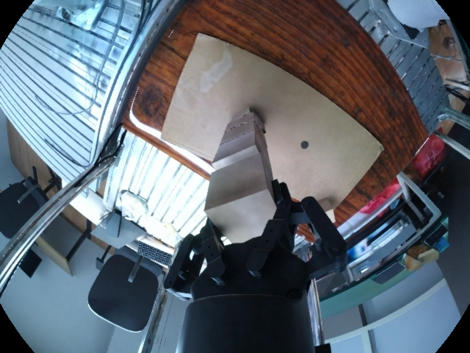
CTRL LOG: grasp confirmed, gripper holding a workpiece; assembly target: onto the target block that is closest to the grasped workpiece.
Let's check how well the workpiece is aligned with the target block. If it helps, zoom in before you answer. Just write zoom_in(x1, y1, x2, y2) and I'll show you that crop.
zoom_in(180, 130, 310, 260)
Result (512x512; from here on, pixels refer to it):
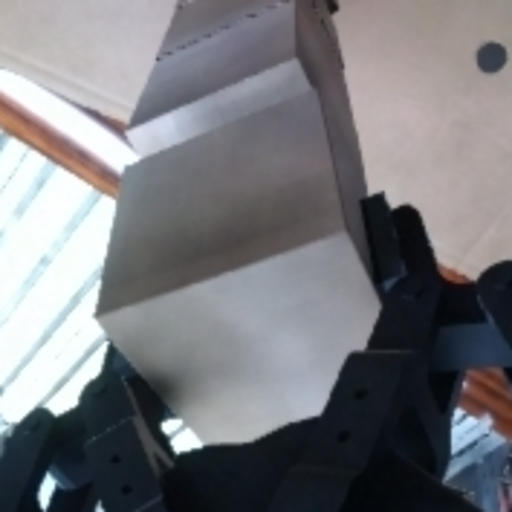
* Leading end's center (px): x=261, y=206
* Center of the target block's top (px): x=251, y=175
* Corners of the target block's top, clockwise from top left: x=122, y=131, x=298, y=55, x=373, y=217, x=211, y=275
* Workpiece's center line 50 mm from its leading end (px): x=269, y=334
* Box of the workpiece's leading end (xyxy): [122, 85, 388, 303]
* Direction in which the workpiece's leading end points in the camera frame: [0.01, -0.58, 0.81]
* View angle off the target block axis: 31°
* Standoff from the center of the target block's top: 18 mm
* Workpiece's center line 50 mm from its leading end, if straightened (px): x=256, y=323
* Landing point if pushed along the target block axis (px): x=263, y=175
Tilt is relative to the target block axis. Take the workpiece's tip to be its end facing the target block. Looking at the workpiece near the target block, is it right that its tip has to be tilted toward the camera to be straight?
No
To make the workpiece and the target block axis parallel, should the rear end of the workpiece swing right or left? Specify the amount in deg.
Left, 4°
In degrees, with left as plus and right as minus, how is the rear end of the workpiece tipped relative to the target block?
-4°
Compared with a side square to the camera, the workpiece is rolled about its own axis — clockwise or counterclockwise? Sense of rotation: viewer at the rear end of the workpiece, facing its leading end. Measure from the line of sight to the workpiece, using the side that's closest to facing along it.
Counterclockwise
